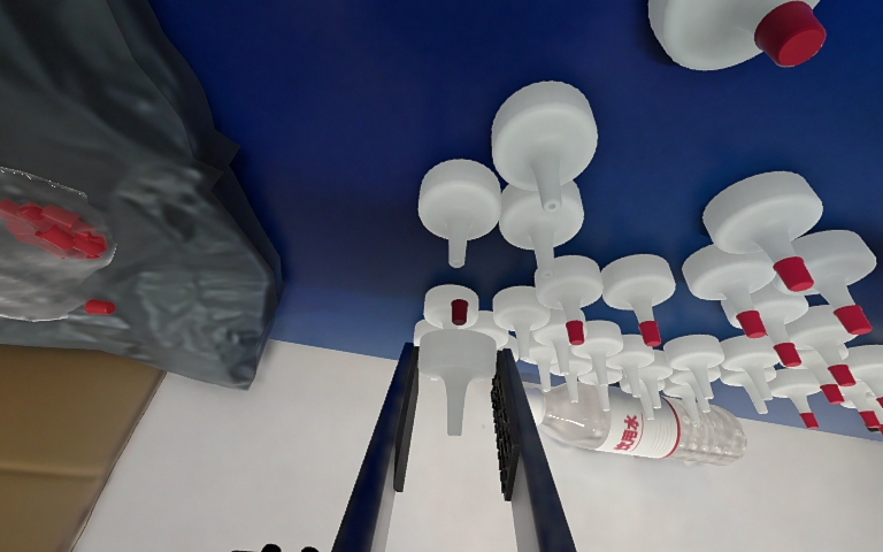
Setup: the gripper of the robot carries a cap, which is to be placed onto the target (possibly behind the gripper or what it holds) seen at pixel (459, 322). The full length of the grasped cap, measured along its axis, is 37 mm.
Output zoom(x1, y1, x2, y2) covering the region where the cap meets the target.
zoom(370, 300, 520, 450)
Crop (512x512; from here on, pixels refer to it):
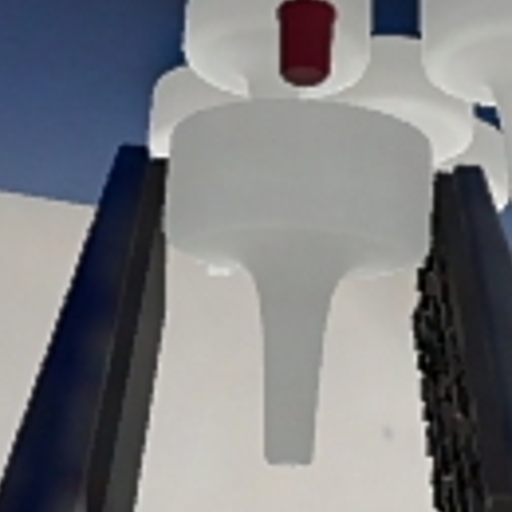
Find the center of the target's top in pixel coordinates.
(304, 77)
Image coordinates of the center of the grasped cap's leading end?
(300, 144)
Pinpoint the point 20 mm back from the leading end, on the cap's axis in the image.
(294, 306)
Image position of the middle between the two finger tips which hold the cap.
(295, 240)
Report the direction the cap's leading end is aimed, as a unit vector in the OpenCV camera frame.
[0.06, -0.87, 0.48]
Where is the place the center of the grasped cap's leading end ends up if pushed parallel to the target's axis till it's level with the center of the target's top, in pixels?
(303, 76)
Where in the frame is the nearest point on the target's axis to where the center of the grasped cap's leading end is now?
(301, 145)
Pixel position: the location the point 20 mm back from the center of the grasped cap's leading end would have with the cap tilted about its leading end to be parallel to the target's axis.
(293, 302)
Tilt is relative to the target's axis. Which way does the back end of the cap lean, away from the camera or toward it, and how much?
Away from the camera, 6 degrees.
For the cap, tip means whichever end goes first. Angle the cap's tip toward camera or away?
away
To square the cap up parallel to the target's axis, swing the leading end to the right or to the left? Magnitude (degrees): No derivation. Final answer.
0°
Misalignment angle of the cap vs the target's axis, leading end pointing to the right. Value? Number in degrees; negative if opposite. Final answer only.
0
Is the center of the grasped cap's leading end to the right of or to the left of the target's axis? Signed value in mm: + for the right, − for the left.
0
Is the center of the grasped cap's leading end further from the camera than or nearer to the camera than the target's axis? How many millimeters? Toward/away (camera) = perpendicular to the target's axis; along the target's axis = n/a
0 mm
